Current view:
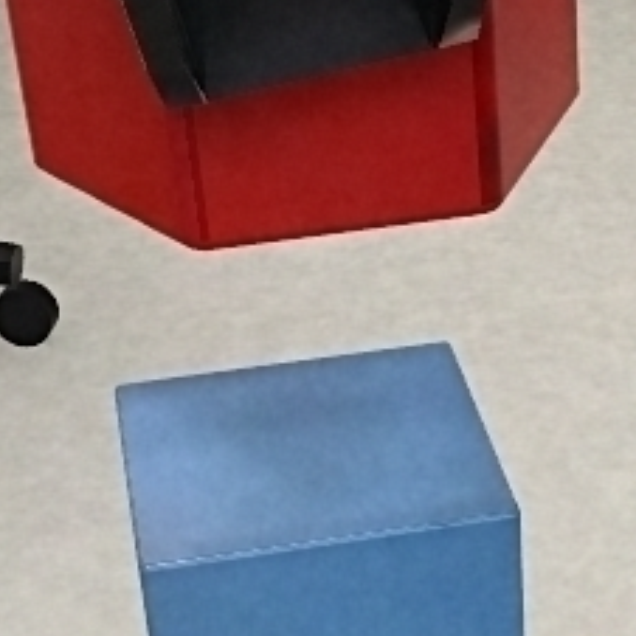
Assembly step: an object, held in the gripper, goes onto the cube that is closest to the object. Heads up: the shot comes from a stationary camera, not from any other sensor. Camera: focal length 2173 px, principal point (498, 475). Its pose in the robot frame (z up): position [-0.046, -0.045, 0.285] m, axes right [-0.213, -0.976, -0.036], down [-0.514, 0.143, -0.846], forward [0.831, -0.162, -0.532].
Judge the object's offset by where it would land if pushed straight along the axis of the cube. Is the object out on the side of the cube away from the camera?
Yes
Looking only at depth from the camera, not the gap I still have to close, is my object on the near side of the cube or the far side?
It's on the far side.
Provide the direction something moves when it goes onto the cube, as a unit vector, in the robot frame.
[0.00, 0.00, -1.00]
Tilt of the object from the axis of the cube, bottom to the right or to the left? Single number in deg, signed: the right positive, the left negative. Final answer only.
+1
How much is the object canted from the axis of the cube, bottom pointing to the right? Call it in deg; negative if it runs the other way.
+1
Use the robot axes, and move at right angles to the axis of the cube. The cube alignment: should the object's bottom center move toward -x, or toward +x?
-x
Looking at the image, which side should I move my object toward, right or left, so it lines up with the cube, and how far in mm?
Left, 2.9 mm
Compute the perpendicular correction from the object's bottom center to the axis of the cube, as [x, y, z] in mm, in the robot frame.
[-7.4, 3.6, 0.0]
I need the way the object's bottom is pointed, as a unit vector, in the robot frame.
[0.00, -0.01, -1.00]
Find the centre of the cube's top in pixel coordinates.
(306, 443)
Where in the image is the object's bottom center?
(313, 133)
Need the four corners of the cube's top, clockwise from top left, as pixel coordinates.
(110, 382), (451, 336), (525, 511), (135, 569)
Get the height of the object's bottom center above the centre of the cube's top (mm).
24.5 mm
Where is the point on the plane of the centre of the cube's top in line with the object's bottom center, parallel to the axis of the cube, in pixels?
(336, 394)
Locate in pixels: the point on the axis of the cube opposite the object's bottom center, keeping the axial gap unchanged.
(280, 175)
